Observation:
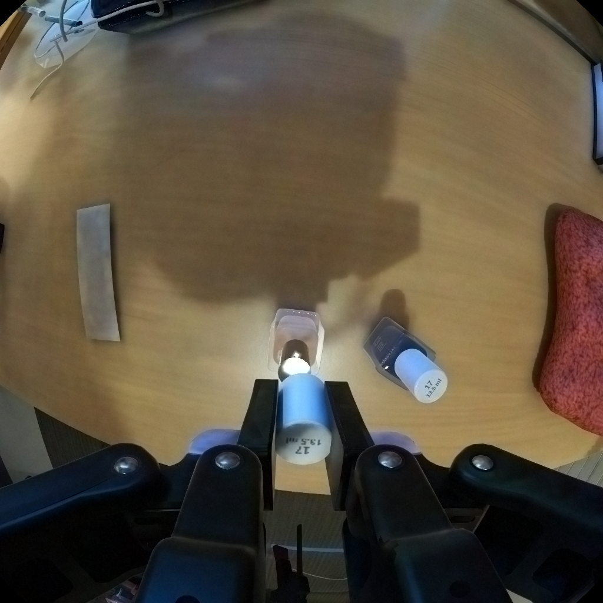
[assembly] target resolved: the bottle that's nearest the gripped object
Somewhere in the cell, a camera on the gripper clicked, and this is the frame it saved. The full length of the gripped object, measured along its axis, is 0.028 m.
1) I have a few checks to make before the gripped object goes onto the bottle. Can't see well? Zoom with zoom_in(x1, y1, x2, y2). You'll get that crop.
zoom_in(250, 330, 380, 460)
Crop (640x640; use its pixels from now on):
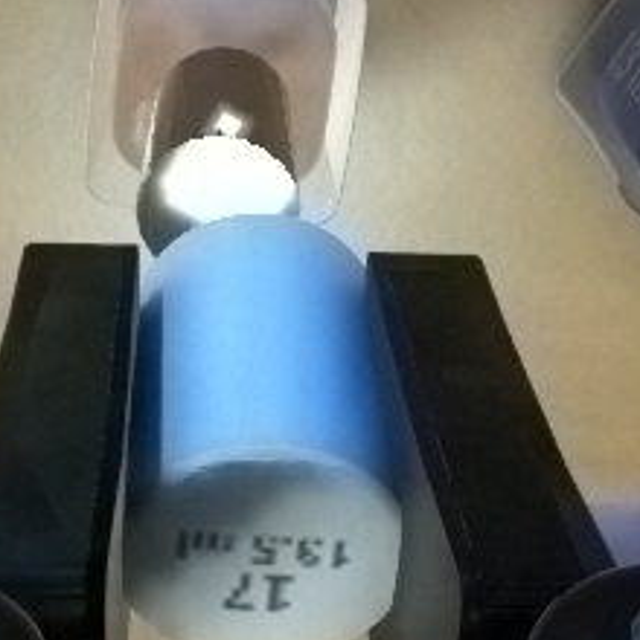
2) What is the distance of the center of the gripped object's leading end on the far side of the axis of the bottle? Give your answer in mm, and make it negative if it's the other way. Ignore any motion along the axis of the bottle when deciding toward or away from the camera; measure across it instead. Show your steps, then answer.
Leading end at (257, 316), bottle at (218, 213)
Gap along the axis ≈ 13.6 mm
Pushed straight on, it lands at (255, 238)
Its miss has a component of 25.4 px farther from the camera
Scale that way ≈ 11.24 px/mm
Offset = 25.4 / 11.24 = 2.3 mm
Answer: 2.3
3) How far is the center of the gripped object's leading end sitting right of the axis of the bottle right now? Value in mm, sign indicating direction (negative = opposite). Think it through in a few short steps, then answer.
Leading end at (257, 316), bottle at (218, 213)
Gap along the axis ≈ 13.6 mm
Pushed straight on, it lands at (255, 238)
Its miss has a component of 37.8 px right
Scale that way ≈ 12.5 px/mm
Offset = 37.8 / 12.5 = 3.0 mm
Answer: 3.0
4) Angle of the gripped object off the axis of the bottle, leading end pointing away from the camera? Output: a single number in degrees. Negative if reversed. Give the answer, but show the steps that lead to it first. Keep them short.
Leading end at (257, 316)
20 mm back along its center line: (260, 485)
If it were straight, that would be at (260, 471)
The difference has a component of 14.3 px farther from the camera
At about 13.62 px/mm, that's 14.3 / 13.62 = 1.0 mm
Its tail end leans asin(1.0 / 20) = 3° that way, so its leading end points closer to the camera
Answer: -3
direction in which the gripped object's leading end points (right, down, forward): [-0.01, -0.21, 0.98]
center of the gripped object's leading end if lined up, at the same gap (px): (214, 288)
